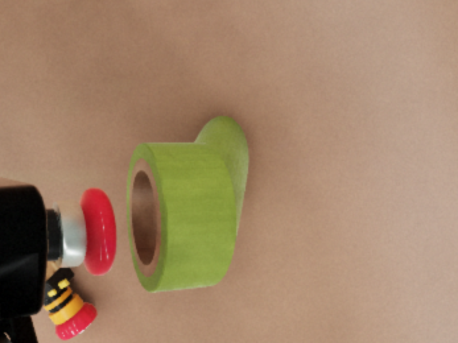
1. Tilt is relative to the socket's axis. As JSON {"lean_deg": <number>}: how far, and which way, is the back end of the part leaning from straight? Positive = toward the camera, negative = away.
{"lean_deg": 8.6}
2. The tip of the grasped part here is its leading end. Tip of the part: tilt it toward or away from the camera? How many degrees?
Toward, 8.6°
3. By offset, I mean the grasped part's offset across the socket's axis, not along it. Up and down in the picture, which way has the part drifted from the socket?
Down
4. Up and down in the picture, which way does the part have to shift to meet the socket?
Up
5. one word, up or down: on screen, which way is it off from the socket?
down
